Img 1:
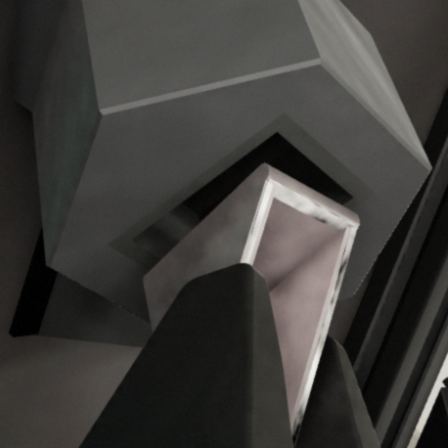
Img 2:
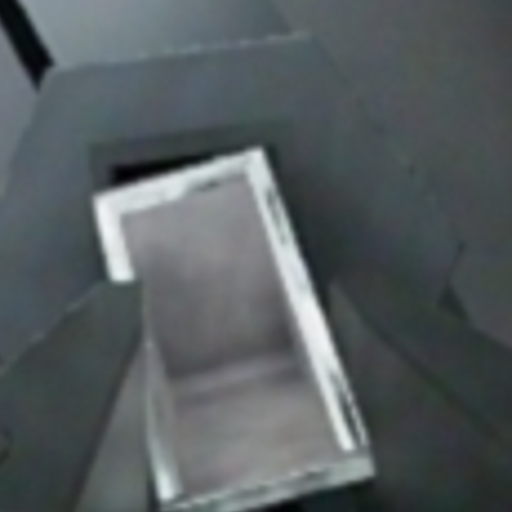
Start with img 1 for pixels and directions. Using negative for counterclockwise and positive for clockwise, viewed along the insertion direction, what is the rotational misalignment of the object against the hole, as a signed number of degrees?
-9°
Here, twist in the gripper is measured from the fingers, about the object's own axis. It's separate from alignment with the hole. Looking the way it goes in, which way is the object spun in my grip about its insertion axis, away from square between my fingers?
Counterclockwise
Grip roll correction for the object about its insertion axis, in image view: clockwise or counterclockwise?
clockwise
